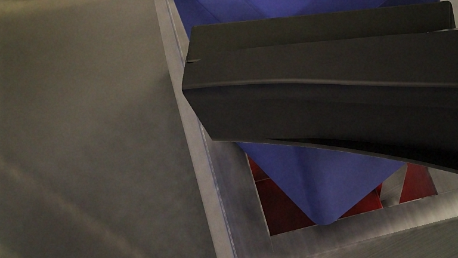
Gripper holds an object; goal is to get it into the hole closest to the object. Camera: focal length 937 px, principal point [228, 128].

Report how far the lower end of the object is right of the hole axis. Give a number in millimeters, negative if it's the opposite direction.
0.1

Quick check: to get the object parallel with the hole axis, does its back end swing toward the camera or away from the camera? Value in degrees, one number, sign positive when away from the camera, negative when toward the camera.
-1

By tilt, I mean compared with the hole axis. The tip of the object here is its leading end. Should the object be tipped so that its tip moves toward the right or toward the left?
Its tip should move toward the left.

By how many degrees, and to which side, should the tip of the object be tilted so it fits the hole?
8° to the left

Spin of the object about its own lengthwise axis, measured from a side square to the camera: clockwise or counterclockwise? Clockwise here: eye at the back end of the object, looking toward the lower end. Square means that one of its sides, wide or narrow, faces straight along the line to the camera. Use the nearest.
Counterclockwise

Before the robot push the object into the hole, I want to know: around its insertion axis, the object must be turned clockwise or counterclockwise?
Clockwise

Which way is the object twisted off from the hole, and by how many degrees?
Counterclockwise, 24°

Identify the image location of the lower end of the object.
[328, 126]

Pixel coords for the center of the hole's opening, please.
[327, 138]

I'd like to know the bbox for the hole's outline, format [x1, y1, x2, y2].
[226, 50, 437, 236]

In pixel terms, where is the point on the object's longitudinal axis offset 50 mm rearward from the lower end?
[304, 8]

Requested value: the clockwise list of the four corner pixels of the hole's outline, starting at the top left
[226, 86], [379, 50], [437, 194], [269, 236]

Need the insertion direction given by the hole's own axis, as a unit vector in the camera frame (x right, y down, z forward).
[0.06, 0.49, 0.87]

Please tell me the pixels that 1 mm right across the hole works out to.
3.7

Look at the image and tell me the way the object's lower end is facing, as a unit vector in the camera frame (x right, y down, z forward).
[0.19, 0.52, 0.83]

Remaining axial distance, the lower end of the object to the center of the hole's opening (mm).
7.2 mm

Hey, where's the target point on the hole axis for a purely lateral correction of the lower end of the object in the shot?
[328, 125]

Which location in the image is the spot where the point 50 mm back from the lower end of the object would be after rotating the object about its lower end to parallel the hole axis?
[336, 12]

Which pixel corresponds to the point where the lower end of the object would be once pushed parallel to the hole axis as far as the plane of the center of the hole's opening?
[327, 139]
